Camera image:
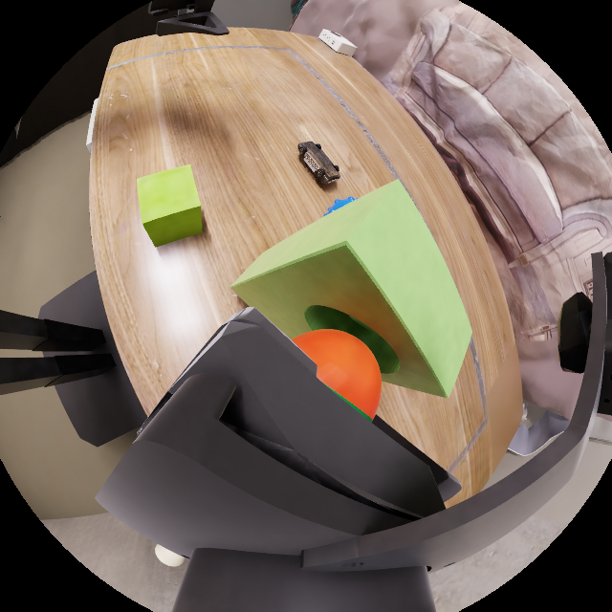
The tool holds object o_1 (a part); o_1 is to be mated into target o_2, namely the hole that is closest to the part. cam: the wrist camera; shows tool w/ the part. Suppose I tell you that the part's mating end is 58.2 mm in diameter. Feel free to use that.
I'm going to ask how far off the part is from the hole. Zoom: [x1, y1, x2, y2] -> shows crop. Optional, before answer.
[240, 230, 460, 450]
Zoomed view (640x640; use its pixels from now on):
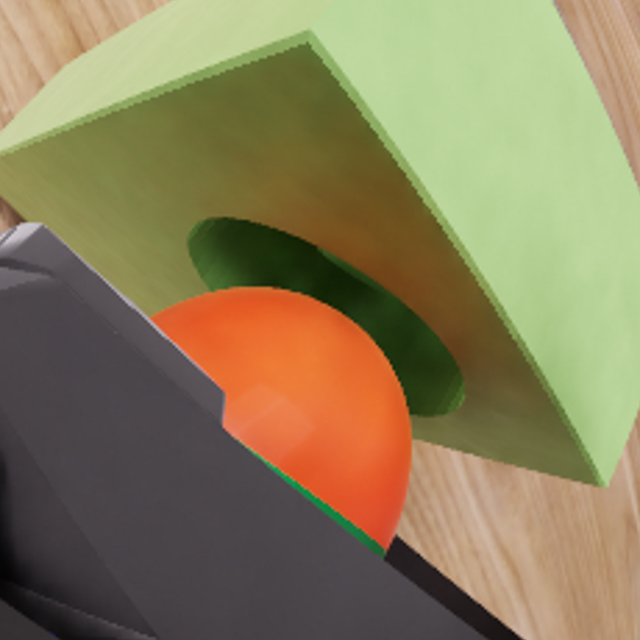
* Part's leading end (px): x=340, y=321
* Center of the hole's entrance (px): x=319, y=327
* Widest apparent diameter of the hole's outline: 322 px
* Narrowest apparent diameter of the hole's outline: 114 px
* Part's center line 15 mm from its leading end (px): x=292, y=389
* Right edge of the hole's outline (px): x=452, y=412
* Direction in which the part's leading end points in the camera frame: [0.61, -0.74, 0.27]
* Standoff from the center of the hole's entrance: 1.0 mm
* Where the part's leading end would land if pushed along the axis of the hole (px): x=343, y=317
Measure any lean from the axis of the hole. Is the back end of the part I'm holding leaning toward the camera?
No.
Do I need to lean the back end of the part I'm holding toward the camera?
Yes.
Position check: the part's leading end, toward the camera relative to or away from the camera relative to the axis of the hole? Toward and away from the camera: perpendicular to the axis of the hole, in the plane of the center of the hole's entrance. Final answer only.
Toward
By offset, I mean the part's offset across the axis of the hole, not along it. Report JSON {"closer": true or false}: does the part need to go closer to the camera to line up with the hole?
{"closer": false}
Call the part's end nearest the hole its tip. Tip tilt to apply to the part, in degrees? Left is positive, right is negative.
+2°
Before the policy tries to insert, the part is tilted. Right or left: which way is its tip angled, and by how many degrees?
Right, 2 degrees
